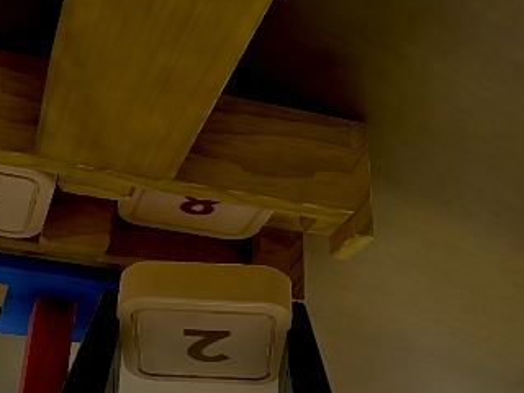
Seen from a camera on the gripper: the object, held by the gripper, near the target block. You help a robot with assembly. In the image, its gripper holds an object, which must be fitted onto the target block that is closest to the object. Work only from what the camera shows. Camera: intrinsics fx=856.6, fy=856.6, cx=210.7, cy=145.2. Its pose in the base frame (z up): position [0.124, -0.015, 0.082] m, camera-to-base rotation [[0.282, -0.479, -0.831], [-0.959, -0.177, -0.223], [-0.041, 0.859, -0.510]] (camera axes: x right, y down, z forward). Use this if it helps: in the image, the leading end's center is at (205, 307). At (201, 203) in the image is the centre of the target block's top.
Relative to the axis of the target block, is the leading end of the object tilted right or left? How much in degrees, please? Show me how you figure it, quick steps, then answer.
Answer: Leading end at (205, 307)
10 mm back along its center line: (203, 360)
If it were straight, that would be at (203, 364)
The difference has a component of 0.5 px left
At about 6.05 px/mm, that's 0.5 / 6.05 = 0.1 mm
Its back end leans asin(0.1 / 10) = 1° that way, so its leading end points right
Answer: 1 degree right
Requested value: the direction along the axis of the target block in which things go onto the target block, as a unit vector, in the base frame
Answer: [0.00, 0.00, -1.00]
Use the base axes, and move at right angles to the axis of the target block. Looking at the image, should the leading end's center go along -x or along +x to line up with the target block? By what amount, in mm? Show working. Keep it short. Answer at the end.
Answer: Move right ≈ -1.7 mm, along [0.26, -0.97, 0.00]
Move farther from the camera ≈ -0.2 mm, along [-0.97, -0.26, 0.00]
x: -1.7 × 0.26 + -0.2 × -0.97 = -0.2 mm
Answer: 0.2 mm -x
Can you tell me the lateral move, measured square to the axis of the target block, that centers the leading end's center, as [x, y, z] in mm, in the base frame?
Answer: [-0.2, 1.7, 0.0]
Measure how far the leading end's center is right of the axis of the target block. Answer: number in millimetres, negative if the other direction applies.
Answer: 1.7
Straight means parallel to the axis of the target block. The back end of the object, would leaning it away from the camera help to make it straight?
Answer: Yes
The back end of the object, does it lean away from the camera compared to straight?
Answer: No
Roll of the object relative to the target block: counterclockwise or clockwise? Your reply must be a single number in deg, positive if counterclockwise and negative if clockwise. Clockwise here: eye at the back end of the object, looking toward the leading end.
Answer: 16
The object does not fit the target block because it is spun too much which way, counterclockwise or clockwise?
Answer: counterclockwise
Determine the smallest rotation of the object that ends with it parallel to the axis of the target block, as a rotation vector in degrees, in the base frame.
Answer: [3, -10, 0]
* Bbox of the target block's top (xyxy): [111, 153, 302, 244]
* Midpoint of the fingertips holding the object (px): (203, 350)
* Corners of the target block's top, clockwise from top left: (143, 153), (302, 181), (250, 244), (111, 222)
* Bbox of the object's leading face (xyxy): [118, 257, 294, 350]
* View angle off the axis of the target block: 63 degrees
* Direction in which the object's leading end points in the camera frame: [0.04, -0.75, 0.66]
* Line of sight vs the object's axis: 59 degrees
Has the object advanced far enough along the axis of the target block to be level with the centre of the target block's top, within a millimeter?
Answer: No
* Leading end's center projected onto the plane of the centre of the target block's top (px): (210, 204)
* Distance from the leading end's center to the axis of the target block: 1.7 mm
